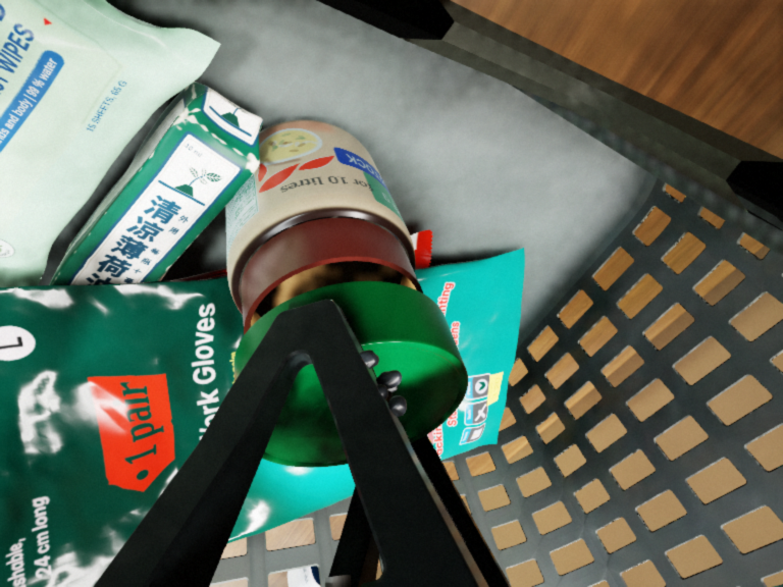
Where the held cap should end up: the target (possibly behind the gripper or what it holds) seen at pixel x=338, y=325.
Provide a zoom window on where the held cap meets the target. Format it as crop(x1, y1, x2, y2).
crop(150, 200, 500, 550)
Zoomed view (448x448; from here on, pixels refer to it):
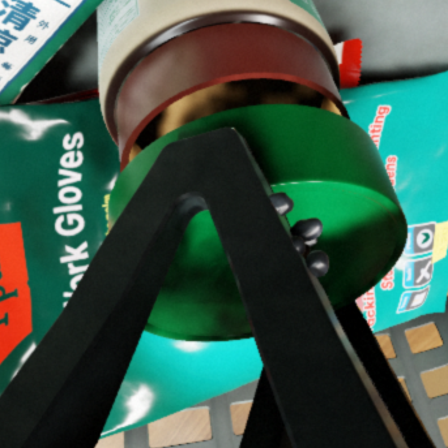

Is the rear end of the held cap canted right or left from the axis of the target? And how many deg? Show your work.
Leading end at (251, 201)
10 mm back along its center line: (259, 235)
If it were straight, that would be at (260, 235)
The difference has a component of 1.0 px left
At about 4.28 px/mm, that's 1.0 / 4.28 = 0.2 mm
Its rear end leans asin(0.2 / 10) = 1° that way, so its leading end points right
Final answer: 1° left

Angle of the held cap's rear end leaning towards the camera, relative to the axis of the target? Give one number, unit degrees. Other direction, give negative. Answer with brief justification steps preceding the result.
If it were straight, the held cap would be seen about 55° from end-on
It's seen about 55° from end-on
Its rear end leans 55 - 55 = 0°
Final answer: 0

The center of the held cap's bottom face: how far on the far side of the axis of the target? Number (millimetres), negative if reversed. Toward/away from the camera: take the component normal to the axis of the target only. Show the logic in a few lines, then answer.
Leading end at (251, 201), target at (242, 160)
Gap along the axis ≈ 10.6 mm
Pushed straight on, it lands at (243, 168)
Its miss has a component of 8.4 px away from the camera
Scale that way ≈ 2.41 px/mm
Offset = 8.4 / 2.41 = 3.5 mm
Final answer: 3.5

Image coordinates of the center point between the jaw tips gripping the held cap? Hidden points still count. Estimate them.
(271, 218)
